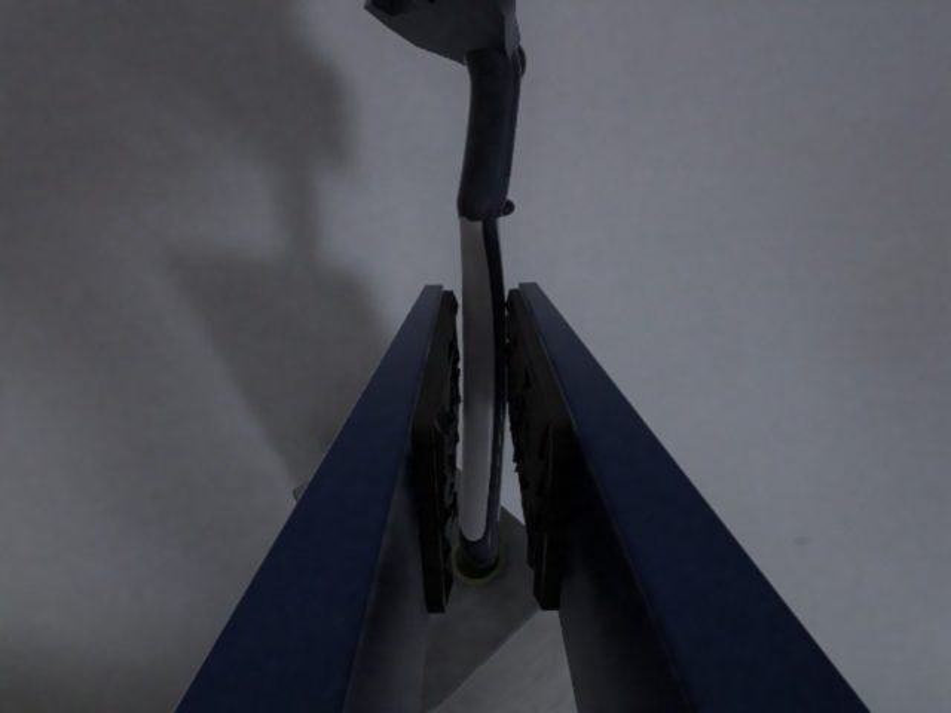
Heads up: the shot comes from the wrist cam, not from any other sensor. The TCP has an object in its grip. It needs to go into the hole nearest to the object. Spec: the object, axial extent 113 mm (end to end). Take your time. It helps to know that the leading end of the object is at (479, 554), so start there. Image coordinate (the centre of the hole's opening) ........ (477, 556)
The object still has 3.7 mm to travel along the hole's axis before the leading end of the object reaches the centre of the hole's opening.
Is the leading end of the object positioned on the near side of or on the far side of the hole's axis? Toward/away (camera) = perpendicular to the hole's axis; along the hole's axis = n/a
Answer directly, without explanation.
Near side
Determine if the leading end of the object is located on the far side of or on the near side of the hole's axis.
Near side
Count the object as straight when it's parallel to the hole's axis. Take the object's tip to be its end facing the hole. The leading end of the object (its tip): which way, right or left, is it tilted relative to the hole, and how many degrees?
Left, 15.2°
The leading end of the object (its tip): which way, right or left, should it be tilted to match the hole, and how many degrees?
Right, 15.2°
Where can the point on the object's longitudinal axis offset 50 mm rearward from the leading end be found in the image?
(480, 374)
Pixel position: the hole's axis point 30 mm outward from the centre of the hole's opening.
(443, 471)
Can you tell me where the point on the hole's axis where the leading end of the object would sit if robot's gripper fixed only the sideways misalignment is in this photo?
(473, 547)
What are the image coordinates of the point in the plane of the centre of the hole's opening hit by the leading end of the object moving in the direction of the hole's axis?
(483, 564)
